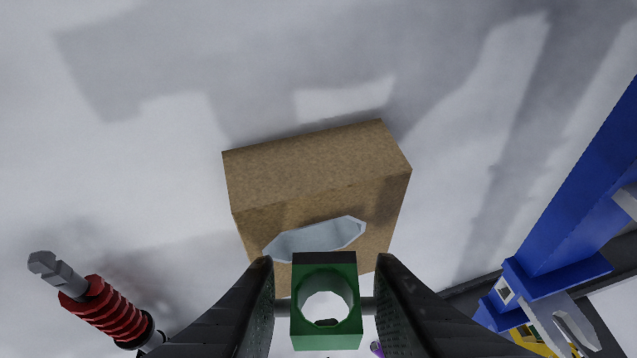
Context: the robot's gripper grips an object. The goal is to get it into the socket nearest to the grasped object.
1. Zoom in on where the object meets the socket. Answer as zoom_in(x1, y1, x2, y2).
zoom_in(210, 178, 390, 358)
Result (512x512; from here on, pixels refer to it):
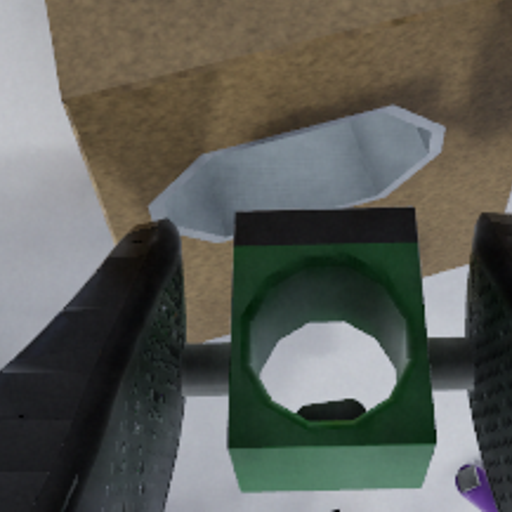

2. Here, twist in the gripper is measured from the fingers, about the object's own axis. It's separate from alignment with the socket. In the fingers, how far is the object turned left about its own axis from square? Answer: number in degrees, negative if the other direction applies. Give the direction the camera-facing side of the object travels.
1

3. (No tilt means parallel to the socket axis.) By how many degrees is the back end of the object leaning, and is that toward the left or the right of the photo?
15°, toward the left.

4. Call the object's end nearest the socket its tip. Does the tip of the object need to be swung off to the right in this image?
No.

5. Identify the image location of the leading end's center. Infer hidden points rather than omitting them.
(324, 241)

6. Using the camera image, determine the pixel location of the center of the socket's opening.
(301, 177)

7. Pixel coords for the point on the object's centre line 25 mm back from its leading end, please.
(331, 447)

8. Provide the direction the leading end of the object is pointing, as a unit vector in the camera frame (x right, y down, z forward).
[-0.02, -0.78, 0.62]

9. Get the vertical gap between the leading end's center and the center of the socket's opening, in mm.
10 mm
